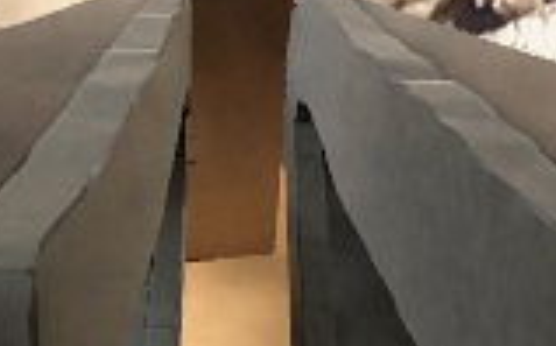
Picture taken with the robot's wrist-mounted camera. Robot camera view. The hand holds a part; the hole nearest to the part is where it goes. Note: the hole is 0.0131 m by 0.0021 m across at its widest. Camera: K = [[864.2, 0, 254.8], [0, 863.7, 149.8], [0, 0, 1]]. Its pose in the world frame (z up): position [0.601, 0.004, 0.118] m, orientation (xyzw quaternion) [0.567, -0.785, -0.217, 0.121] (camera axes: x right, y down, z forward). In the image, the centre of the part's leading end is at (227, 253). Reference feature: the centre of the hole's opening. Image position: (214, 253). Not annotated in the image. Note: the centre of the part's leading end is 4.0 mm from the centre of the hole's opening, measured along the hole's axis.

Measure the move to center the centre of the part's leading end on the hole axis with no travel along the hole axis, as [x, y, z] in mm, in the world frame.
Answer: [1.4, 2.6, -3.2]
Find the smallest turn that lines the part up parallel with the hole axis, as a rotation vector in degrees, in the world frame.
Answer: [-3, 4, 11]
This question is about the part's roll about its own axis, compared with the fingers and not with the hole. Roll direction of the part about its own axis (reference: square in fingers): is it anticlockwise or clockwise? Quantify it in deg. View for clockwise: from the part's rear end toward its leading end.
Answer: Anticlockwise, 3.0°
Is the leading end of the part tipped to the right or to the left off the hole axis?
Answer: Left
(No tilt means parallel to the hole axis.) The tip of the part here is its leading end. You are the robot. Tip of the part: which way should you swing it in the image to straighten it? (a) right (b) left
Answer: a
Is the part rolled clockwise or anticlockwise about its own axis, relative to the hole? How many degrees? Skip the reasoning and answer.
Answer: Anticlockwise, 4.0°
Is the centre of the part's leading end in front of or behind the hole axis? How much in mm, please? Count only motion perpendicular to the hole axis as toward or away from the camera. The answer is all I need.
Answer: In front, 3.9 mm
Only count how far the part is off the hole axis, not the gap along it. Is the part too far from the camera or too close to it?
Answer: Too close to the camera, by 3.9 mm.
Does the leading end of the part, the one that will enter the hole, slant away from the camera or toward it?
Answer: away
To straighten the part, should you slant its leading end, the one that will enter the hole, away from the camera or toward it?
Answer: toward
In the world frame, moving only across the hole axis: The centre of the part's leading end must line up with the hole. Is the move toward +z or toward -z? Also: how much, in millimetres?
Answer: -z, 3.2 mm
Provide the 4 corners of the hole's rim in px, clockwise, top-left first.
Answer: (167, 252), (261, 242), (261, 255), (166, 265)
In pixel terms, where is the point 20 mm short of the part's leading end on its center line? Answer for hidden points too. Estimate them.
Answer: (230, 151)
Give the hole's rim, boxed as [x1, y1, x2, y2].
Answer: [166, 242, 261, 265]
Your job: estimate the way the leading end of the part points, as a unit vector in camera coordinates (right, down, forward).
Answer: [-0.04, 0.66, 0.75]
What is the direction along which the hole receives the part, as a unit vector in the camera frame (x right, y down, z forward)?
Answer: [0.17, 0.70, 0.70]
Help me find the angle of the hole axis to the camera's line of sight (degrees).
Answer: 39.8°
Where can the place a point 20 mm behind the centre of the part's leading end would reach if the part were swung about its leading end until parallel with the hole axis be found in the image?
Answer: (194, 145)
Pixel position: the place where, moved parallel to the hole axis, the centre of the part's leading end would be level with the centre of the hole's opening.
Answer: (233, 271)
